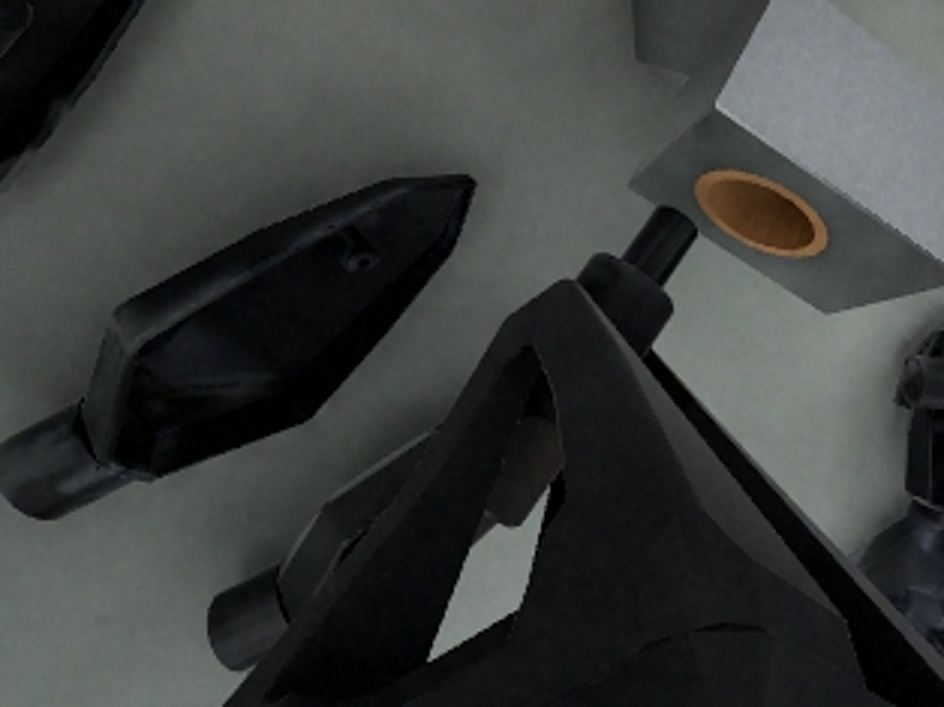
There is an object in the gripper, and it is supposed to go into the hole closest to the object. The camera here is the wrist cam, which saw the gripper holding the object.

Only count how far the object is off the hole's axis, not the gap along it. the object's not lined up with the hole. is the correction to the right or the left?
to the right

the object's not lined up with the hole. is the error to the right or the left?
to the left

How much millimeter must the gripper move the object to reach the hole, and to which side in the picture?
13.0 mm to the right

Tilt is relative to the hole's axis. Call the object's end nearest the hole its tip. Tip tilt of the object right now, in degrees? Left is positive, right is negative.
-7°

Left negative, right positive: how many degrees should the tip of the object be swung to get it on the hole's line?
-7°

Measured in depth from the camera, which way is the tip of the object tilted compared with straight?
Toward the camera

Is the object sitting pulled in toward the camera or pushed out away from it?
Pushed out away from the camera, 4.4 mm.

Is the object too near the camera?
No

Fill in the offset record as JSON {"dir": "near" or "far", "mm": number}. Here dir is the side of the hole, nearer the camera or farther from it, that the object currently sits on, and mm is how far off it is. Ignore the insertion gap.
{"dir": "far", "mm": 4.4}
